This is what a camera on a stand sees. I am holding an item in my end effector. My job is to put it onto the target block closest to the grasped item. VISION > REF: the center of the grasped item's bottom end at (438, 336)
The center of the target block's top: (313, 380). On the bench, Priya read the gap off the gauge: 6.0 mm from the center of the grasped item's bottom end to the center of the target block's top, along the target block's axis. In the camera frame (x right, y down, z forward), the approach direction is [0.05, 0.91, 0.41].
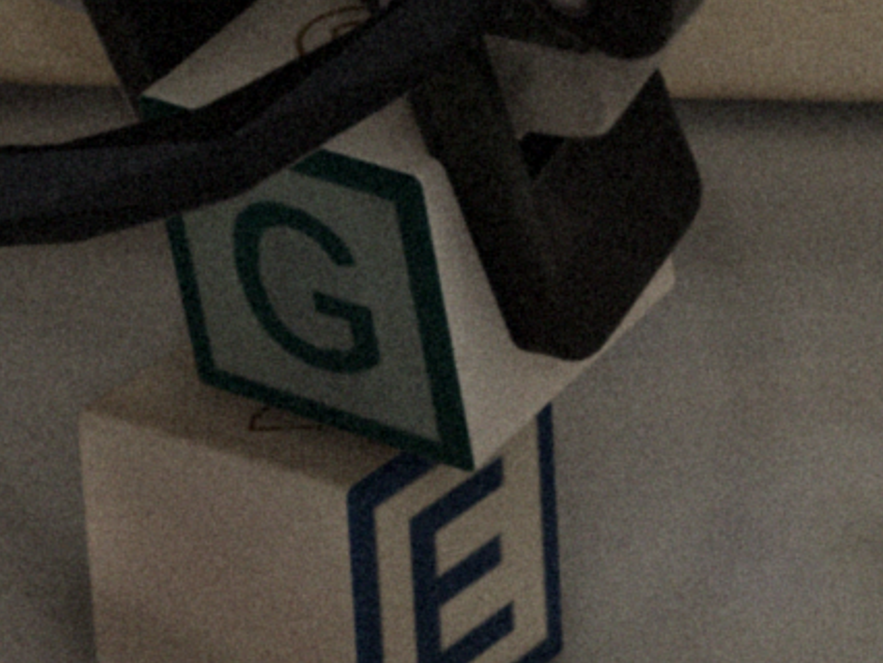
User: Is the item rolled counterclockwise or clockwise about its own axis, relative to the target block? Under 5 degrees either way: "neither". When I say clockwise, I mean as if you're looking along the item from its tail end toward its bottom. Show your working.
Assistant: Across its bottom, its midline runs from (302, 293) to (579, 381)
Matched to the target block, that would run from (297, 297) to (583, 376)
So it's rolled about 3° clockwise
Answer: neither

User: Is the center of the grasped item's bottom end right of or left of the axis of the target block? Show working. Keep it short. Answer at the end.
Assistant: Bottom at (438, 336), target block at (313, 380)
Gap along the axis ≈ 6.0 mm
Pushed straight on, it lands at (442, 398)
Its miss has a component of 127.2 px right
Scale that way ≈ 11.63 px/mm
Offset = 127.2 / 11.63 = 10.9 mm
Answer: Right

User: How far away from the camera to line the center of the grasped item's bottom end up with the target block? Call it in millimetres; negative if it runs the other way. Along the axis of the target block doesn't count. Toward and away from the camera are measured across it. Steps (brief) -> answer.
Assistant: Bottom at (438, 336), target block at (313, 380)
Gap along the axis ≈ 6.0 mm
Pushed straight on, it lands at (442, 398)
Its miss has a component of 25.9 px toward the camera
Scale that way ≈ 5.2 px/mm
Offset = 25.9 / 5.2 = 5.0 mm
Answer: 5.0

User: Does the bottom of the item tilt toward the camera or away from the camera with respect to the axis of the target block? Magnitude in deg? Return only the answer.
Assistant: 9 degrees away

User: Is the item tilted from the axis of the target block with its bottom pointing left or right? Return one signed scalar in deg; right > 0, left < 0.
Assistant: 6

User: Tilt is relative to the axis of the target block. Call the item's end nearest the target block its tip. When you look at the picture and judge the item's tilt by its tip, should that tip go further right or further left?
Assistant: The tip should go further left.

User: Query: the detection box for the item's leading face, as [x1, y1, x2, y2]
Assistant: [195, 202, 681, 479]

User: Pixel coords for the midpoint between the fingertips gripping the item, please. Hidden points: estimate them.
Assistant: (460, 239)

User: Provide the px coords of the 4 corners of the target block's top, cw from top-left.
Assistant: (67, 409), (278, 277), (556, 351), (351, 492)

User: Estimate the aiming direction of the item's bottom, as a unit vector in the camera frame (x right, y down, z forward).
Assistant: [0.16, 0.82, 0.55]

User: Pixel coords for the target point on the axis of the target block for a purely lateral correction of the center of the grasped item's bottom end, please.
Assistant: (309, 318)

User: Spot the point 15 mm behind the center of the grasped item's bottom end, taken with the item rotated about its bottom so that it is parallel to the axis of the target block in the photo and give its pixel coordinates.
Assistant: (429, 176)

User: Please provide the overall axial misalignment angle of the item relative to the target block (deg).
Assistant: 11
